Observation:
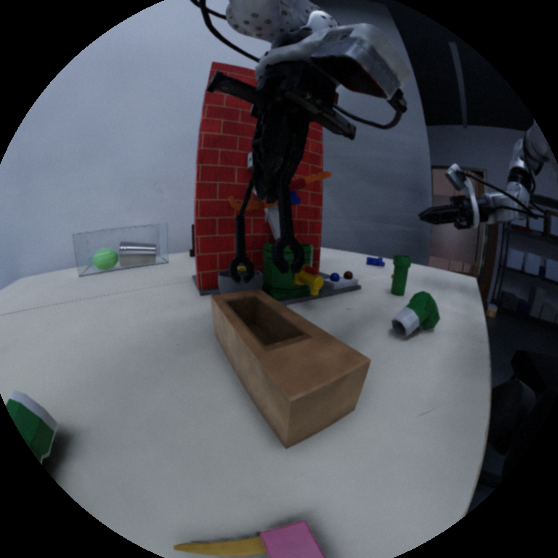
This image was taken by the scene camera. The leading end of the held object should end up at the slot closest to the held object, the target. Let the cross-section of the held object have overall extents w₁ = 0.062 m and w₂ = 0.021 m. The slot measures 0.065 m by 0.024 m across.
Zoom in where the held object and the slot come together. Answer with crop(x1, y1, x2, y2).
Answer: crop(120, 180, 370, 430)
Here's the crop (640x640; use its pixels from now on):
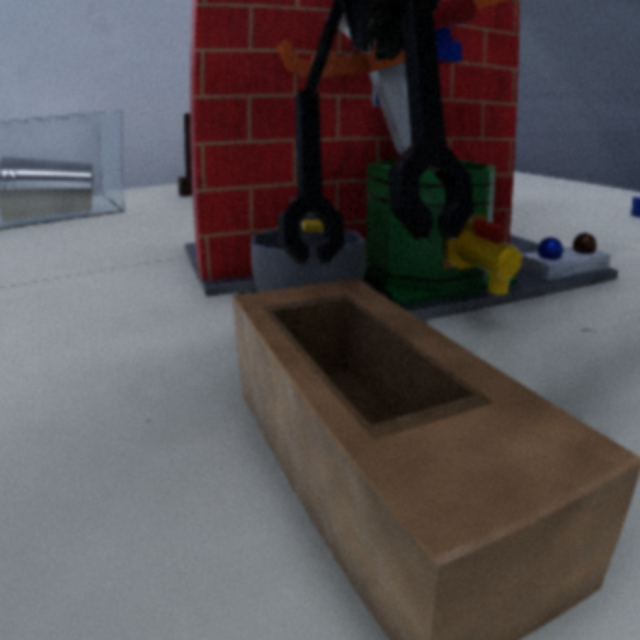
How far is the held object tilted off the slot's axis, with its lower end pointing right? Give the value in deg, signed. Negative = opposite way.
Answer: +4
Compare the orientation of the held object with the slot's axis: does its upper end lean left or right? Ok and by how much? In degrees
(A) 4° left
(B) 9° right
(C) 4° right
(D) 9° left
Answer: A
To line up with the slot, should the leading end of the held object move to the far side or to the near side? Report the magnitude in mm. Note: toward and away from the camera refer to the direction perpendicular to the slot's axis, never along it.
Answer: 15.5 mm to the near side
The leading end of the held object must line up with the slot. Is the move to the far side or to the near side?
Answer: Near side
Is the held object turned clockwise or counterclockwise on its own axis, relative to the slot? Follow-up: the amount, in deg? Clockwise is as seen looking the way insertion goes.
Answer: 8° counterclockwise
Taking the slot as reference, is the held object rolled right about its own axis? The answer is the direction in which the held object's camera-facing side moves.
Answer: Yes
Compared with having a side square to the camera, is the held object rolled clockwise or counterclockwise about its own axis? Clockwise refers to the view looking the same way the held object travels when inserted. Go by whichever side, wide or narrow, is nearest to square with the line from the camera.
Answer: Counterclockwise
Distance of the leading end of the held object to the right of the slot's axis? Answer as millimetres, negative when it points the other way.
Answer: +2.3
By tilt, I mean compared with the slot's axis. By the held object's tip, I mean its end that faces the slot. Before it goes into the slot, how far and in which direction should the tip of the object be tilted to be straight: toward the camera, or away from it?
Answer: 20° away from the camera
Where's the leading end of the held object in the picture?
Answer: (364, 253)
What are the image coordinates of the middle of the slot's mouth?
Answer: (355, 347)
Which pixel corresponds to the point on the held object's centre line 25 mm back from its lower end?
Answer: (359, 161)
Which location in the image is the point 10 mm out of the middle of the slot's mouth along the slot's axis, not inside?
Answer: (355, 309)
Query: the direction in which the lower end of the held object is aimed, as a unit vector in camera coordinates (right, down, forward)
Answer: [0.07, 0.99, -0.09]
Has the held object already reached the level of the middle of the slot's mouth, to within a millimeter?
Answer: No
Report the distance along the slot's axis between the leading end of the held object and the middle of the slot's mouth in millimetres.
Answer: 19.6 mm
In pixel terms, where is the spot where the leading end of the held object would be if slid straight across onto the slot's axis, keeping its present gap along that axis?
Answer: (355, 271)
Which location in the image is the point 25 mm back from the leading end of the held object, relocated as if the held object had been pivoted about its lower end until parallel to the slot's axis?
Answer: (365, 158)
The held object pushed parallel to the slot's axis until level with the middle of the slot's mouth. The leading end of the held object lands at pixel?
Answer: (364, 323)
